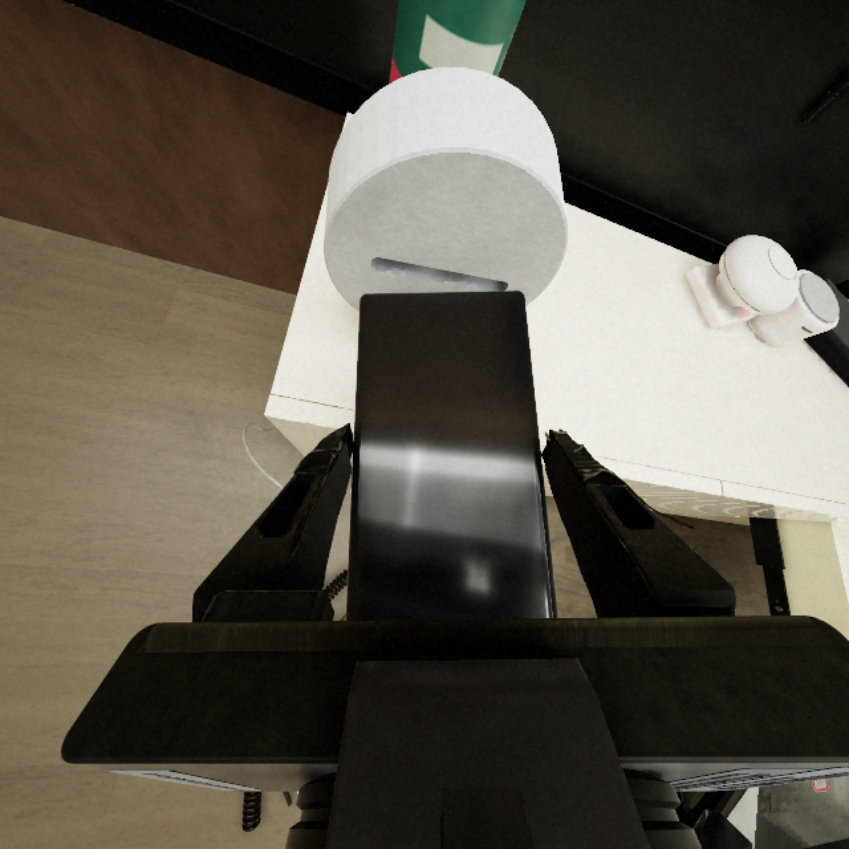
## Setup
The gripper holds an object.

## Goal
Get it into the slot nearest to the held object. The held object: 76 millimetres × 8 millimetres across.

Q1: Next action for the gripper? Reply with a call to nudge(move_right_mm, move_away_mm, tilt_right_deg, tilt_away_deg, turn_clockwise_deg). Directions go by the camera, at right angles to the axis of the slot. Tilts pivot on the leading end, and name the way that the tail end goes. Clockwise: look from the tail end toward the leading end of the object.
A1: nudge(0.8, 17.9, 0, 0, 16)
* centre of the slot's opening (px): (442, 276)
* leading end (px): (441, 294)
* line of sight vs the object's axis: 53°
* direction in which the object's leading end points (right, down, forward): [-0.01, -0.97, 0.23]
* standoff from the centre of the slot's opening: 24.0 mm
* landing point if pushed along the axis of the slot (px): (440, 250)
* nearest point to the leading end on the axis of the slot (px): (444, 316)
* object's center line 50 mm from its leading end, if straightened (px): (444, 396)
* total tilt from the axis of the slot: 0°
